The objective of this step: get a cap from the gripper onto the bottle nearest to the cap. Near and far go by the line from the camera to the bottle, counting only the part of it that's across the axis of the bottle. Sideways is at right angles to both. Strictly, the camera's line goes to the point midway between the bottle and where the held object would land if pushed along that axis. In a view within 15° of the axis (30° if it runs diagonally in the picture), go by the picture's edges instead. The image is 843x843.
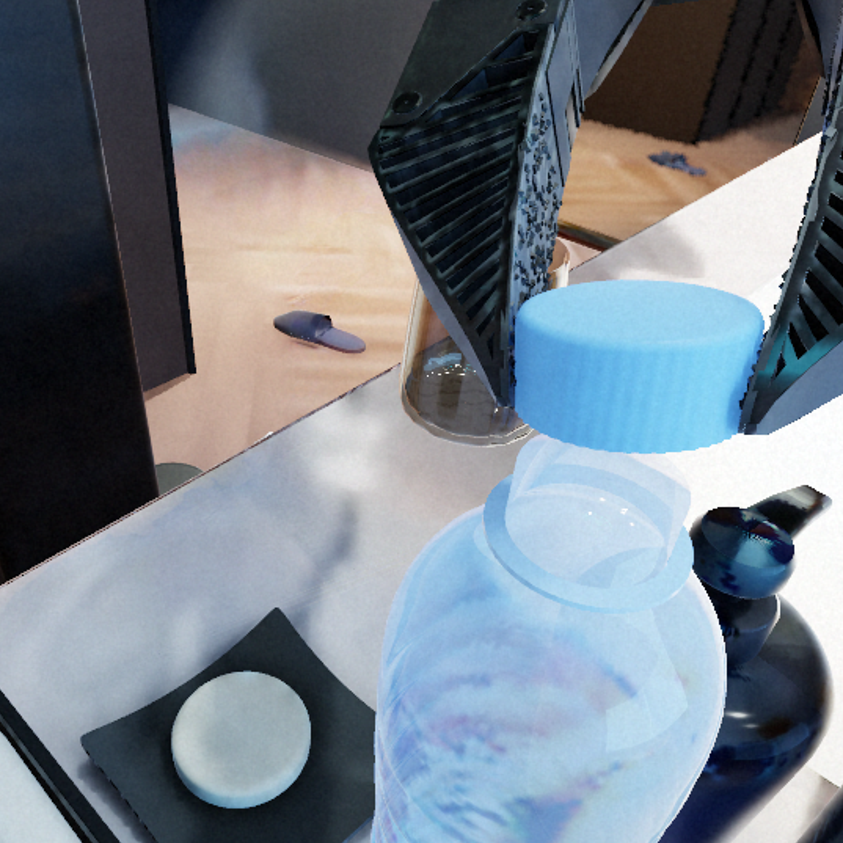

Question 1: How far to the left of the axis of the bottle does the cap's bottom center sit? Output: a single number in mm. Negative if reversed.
0
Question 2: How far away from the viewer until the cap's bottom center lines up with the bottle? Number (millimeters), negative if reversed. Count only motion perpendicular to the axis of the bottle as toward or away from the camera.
0
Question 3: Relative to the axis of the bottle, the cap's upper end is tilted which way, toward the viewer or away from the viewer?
Away
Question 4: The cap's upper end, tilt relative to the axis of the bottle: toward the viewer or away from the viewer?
Away
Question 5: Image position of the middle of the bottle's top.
(601, 477)
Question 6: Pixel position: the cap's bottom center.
(626, 405)
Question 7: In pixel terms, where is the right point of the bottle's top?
(692, 503)
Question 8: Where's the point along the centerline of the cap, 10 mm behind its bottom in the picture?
(632, 335)
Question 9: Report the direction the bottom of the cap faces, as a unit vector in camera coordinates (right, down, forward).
[0.08, 0.90, 0.43]
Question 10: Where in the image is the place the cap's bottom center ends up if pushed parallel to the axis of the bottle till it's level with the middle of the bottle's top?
(604, 476)
